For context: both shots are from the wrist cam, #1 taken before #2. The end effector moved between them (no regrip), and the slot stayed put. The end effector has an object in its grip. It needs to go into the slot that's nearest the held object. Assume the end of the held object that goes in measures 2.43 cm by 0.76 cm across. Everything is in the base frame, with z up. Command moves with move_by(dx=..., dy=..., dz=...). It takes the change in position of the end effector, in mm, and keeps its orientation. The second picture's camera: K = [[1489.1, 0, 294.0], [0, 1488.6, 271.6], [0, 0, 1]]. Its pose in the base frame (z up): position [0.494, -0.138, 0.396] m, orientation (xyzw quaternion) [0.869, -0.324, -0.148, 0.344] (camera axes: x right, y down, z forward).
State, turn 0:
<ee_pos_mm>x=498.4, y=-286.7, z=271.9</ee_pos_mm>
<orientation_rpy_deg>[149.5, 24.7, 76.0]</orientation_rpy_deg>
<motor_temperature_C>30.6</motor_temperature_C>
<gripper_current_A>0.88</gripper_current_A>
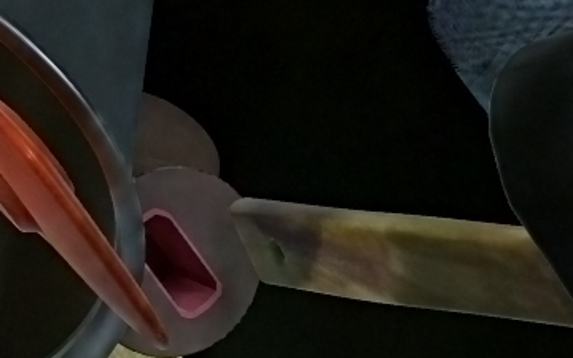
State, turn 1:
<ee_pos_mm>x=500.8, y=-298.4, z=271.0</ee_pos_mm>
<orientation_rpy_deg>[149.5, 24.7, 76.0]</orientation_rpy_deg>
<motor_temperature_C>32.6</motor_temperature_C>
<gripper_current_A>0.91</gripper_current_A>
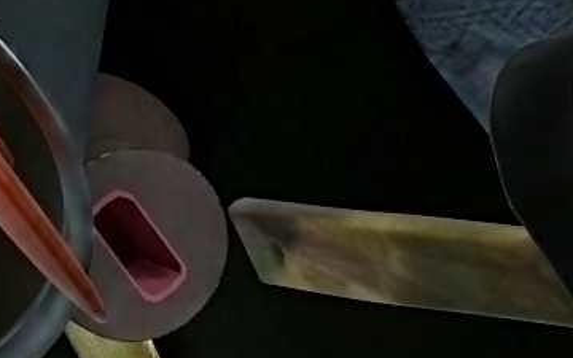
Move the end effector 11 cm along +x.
move_by(dx=110.0, dy=0.0, dz=0.0)
